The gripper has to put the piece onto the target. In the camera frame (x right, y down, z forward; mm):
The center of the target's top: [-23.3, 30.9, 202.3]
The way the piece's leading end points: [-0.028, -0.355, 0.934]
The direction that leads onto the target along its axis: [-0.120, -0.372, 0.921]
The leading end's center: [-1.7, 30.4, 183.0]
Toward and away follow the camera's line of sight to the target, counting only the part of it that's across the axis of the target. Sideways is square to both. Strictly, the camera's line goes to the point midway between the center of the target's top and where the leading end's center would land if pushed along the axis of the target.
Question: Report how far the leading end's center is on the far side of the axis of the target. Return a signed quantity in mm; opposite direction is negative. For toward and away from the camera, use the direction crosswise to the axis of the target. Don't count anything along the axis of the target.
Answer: -6.2
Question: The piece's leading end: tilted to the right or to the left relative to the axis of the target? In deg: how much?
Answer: Right, 5.2 degrees
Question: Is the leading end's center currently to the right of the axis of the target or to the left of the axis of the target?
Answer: Right
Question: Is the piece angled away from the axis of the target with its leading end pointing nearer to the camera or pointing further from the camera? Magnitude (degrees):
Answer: Further, 1.6 degrees
